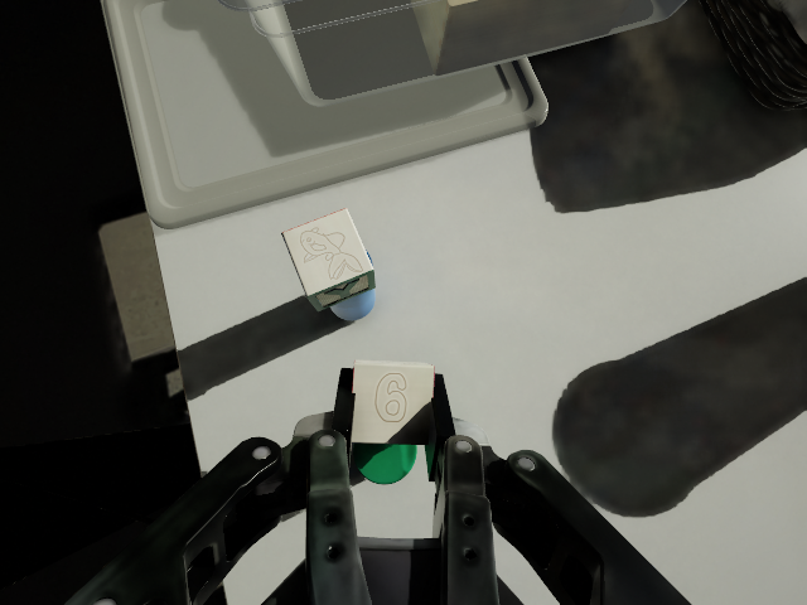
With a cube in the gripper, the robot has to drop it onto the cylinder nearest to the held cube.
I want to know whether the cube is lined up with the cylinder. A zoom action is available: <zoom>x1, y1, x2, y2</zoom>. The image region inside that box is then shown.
<zoom>240, 270, 520, 550</zoom>
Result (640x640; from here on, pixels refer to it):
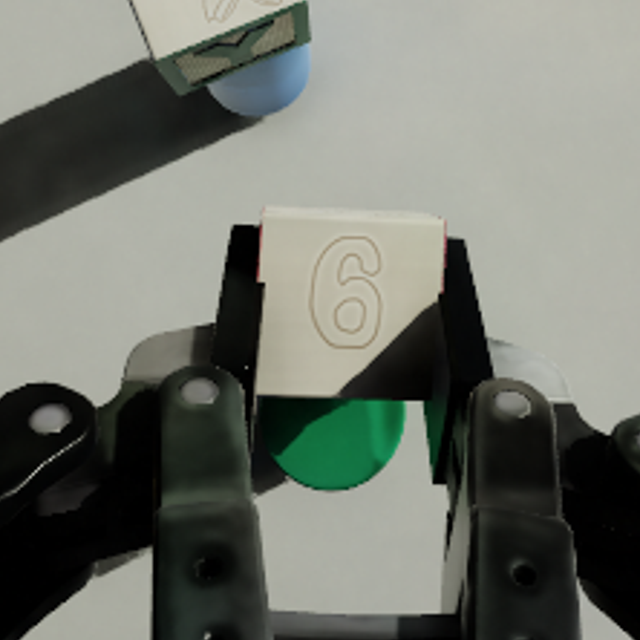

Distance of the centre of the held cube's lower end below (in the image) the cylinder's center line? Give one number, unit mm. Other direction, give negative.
-23.7

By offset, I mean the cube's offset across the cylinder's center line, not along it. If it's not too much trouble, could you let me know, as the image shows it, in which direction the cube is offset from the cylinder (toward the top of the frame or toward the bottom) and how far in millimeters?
Toward the top of the frame, 23.7 mm

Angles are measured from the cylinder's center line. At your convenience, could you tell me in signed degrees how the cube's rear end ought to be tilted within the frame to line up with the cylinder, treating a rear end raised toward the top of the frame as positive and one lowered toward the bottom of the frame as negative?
+7.8°

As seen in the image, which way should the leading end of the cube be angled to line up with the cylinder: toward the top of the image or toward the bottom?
bottom

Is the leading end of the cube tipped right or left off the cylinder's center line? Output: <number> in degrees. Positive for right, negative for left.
-3.4

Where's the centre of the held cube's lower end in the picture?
(338, 285)

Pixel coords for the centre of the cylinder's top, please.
(332, 411)

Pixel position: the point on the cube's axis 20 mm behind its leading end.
(345, 299)

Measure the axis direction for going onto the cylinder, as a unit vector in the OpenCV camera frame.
[-0.04, 0.23, 0.97]

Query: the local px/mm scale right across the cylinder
5.2

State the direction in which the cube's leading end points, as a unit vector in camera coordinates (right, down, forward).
[-0.10, 0.09, 0.99]

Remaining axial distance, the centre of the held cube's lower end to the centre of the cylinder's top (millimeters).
Hard to tell from nearly end-on: probably 1 to 22 mm. A side view would help.

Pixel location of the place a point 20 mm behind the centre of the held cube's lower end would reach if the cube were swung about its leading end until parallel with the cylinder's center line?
(338, 283)

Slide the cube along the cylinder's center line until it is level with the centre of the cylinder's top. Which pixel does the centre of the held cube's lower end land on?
(338, 286)
